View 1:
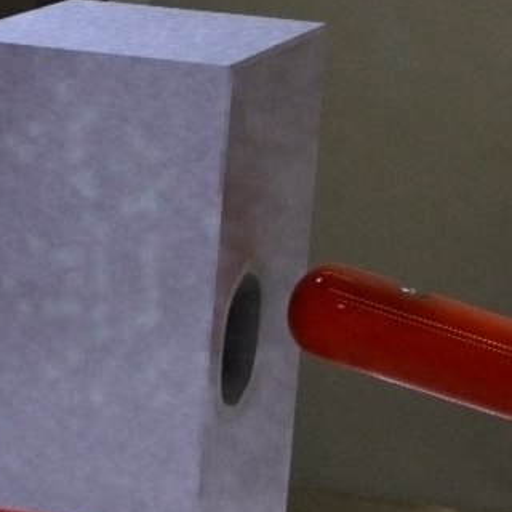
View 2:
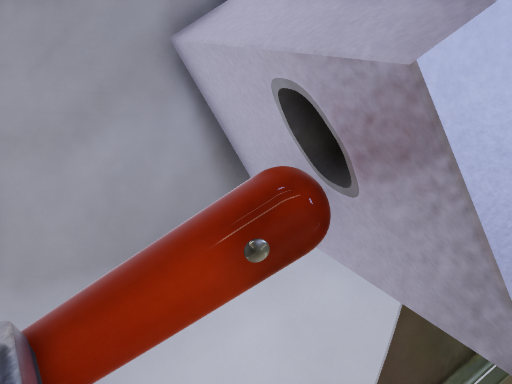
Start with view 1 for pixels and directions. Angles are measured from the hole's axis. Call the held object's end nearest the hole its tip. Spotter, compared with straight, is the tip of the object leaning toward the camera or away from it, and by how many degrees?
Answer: Toward the camera, 3.5°
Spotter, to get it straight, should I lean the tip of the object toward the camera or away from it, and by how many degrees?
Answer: Away from the camera, 3.5°
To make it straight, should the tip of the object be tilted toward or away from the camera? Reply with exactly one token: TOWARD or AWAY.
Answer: AWAY
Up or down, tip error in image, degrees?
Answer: Up 11.5°
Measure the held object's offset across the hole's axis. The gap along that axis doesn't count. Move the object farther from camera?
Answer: No
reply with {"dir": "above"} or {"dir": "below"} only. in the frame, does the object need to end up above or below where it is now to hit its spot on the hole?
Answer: {"dir": "below"}
